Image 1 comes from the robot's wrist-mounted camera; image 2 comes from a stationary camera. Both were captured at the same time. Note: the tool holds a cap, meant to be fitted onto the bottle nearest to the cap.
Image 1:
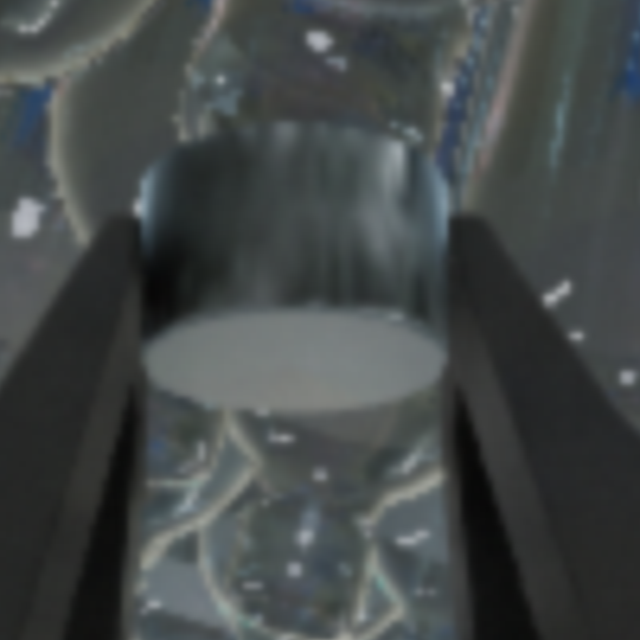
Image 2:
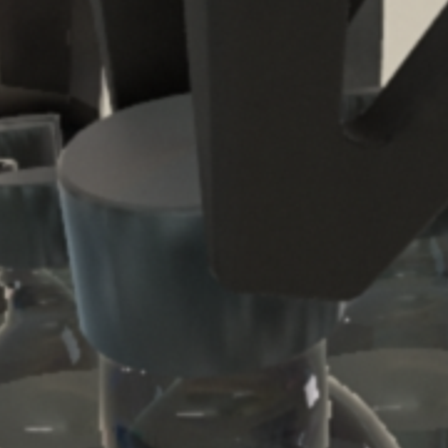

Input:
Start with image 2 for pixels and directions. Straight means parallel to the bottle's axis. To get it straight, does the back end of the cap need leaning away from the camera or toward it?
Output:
Away from the camera
